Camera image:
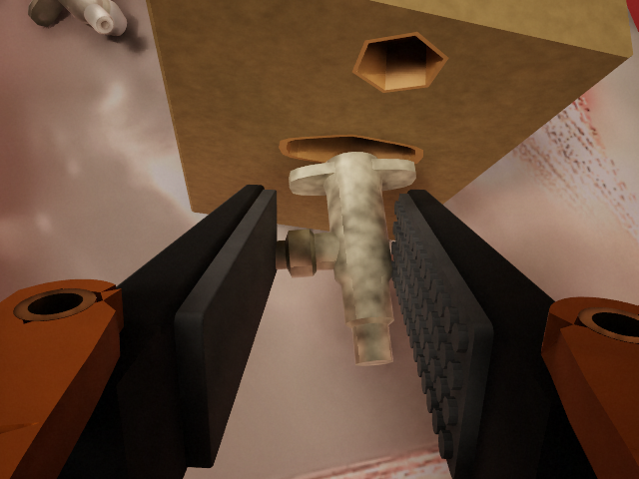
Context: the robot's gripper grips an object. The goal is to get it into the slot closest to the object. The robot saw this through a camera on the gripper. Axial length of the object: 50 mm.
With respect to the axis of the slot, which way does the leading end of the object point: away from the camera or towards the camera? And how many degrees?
away, 5°
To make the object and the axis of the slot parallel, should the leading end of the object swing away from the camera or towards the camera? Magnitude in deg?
towards, 5°
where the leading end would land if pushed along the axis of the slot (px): [352, 153]
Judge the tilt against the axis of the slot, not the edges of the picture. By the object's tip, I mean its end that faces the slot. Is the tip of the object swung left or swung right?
It's swung left.
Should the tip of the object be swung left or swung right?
It should be swung right.
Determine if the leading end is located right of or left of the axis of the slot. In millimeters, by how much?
right, 0.5 mm
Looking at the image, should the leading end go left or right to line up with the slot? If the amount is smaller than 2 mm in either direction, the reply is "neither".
neither
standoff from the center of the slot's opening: 4.2 mm
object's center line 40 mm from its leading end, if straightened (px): [340, 322]
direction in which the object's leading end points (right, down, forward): [-0.08, -0.92, 0.37]
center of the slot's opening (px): [350, 152]
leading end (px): [351, 167]
